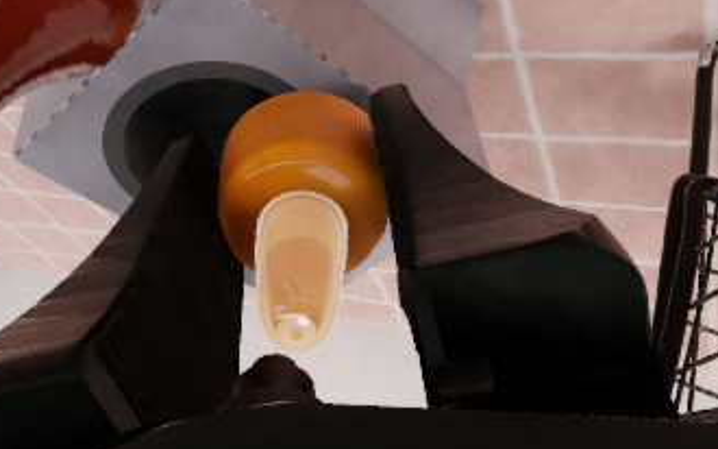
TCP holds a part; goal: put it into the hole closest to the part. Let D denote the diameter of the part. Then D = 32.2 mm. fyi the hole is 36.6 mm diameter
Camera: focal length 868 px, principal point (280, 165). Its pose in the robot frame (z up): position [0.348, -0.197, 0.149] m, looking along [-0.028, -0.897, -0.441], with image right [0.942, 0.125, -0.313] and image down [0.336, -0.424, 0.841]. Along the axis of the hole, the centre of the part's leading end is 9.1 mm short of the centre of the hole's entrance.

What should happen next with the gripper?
Tilt the part's tail end 4° right and 14° away from the camera, pivoting on its leading end. Move the part 18.0 mm left and 3.2 mm away from the camera. Then push it straight in.
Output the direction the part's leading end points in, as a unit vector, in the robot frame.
[-0.16, -0.56, -0.81]
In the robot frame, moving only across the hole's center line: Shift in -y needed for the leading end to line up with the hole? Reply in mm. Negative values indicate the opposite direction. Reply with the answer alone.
5.1
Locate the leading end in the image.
(305, 165)
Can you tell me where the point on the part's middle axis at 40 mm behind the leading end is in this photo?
(304, 295)
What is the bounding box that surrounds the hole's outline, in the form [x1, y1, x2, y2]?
[123, 78, 303, 210]
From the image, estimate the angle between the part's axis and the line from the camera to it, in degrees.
30°
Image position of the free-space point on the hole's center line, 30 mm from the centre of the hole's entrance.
(212, 264)
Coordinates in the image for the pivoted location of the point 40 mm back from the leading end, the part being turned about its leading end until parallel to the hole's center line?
(321, 339)
